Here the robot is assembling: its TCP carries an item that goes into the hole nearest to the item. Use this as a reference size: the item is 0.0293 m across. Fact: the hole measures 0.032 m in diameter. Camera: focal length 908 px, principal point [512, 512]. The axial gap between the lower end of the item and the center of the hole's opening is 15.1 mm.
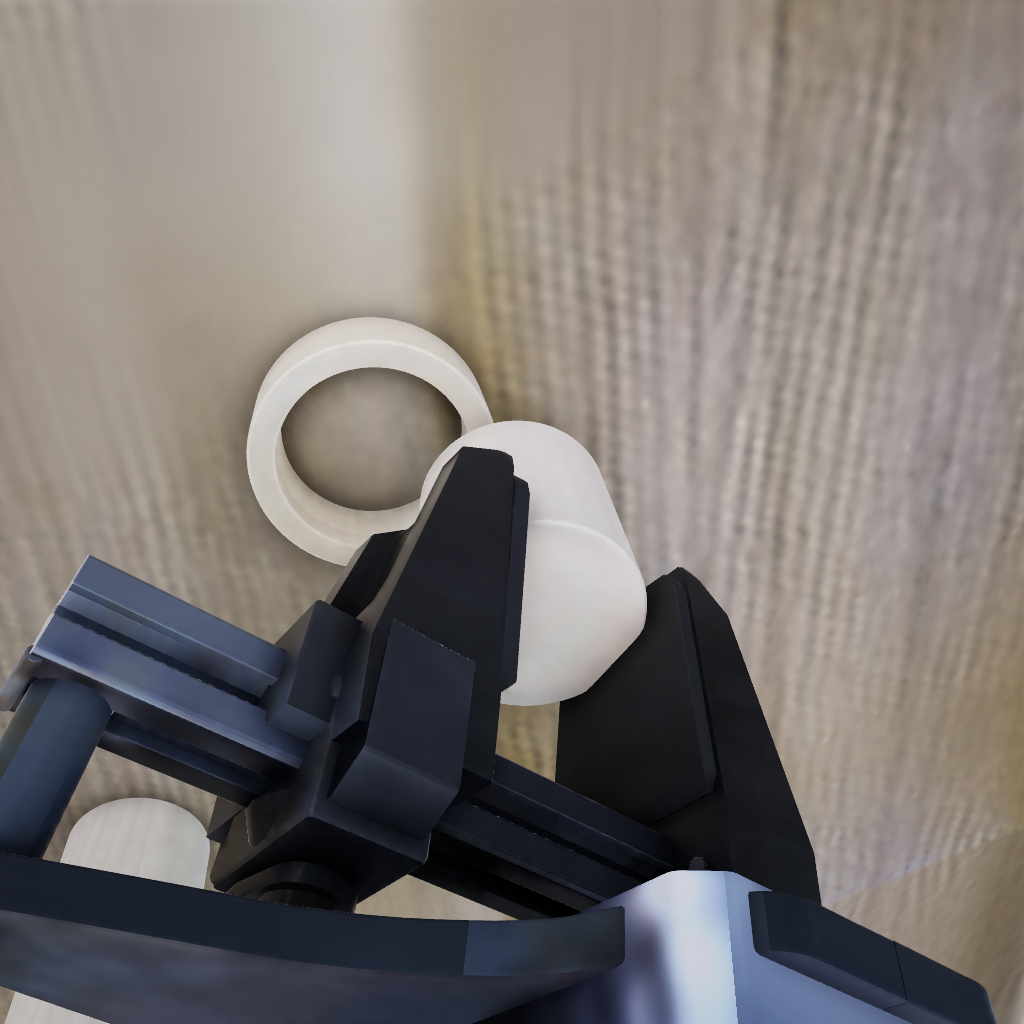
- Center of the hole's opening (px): [375, 462]
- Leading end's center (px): [513, 505]
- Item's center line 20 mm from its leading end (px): [527, 574]
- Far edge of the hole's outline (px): [397, 545]
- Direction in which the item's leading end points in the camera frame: [-0.10, -0.48, 0.87]
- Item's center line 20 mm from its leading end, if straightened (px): [536, 569]
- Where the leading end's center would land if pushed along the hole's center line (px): [498, 467]
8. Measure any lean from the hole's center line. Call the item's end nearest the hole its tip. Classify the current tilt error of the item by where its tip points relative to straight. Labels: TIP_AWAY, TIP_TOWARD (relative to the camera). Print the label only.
TIP_TOWARD
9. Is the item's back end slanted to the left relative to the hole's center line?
Yes
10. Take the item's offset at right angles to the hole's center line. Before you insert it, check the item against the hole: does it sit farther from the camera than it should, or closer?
Farther
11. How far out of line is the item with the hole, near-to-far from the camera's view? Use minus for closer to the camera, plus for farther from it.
+5.9 mm
